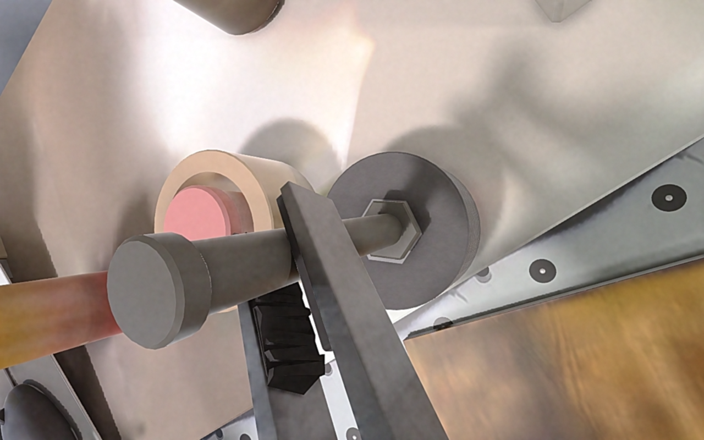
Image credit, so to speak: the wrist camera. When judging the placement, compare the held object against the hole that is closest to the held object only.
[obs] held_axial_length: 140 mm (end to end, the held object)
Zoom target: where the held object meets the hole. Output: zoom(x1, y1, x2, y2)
zoom(250, 100, 560, 410)
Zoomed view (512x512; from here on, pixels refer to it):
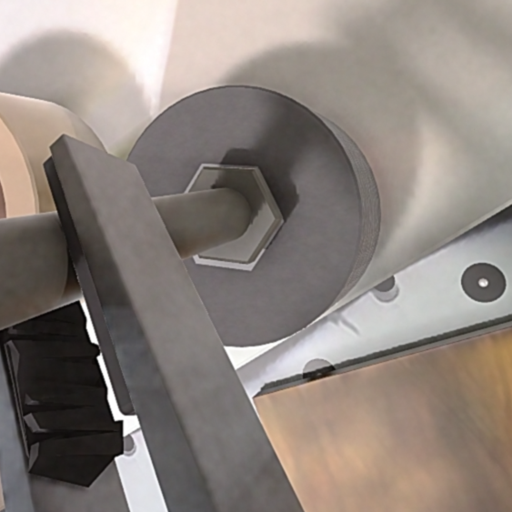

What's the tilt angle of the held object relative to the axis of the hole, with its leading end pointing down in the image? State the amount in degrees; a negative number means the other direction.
-3

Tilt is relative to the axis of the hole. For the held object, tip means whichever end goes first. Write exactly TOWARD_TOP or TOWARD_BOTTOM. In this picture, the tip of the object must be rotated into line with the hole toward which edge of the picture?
TOWARD_BOTTOM

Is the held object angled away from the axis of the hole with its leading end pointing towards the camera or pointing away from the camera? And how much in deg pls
1° away

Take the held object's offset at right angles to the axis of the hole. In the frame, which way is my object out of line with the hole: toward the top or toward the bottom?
top

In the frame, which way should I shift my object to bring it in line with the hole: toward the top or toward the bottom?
bottom

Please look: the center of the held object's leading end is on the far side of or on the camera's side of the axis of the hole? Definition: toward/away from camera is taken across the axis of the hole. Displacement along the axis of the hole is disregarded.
Camera's side
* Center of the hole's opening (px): (226, 216)
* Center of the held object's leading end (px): (232, 213)
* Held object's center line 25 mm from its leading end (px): (203, 219)
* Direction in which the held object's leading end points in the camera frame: [0.43, -0.05, 0.90]
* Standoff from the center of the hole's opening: 6.6 mm
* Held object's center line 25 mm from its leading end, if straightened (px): (201, 215)
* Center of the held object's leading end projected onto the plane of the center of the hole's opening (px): (239, 212)
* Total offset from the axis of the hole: 4.9 mm
